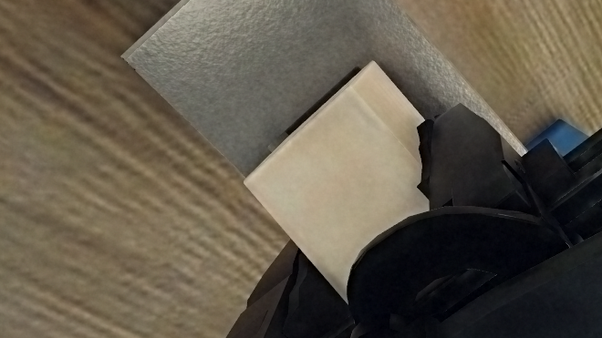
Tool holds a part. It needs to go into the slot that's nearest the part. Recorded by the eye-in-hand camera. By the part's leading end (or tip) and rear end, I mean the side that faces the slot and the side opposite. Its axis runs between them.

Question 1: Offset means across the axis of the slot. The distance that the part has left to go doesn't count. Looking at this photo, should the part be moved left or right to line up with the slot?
It should be moved left.
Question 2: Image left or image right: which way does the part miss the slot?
Image right
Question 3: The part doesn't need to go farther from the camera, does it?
Yes, it does.
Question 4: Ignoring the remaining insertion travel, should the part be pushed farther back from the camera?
Yes.
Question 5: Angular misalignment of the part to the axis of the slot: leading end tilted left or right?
right
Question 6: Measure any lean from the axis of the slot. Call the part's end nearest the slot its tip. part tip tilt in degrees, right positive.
10
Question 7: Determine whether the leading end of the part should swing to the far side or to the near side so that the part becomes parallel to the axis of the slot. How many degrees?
near side, 7°
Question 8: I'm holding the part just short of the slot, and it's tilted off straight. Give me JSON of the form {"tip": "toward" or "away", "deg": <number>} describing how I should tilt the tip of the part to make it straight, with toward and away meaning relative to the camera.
{"tip": "toward", "deg": 7}
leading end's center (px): (411, 194)
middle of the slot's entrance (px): (394, 193)
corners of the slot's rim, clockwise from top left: (264, 145), (357, 65), (515, 238), (426, 306)
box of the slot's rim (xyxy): [264, 65, 515, 306]
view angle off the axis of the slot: 28°
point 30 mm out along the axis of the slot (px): (404, 263)
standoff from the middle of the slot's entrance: 7.2 mm
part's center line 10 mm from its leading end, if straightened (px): (415, 216)
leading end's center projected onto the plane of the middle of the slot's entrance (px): (408, 181)
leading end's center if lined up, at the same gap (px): (396, 207)
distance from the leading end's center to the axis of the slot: 4.8 mm
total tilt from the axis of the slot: 13°
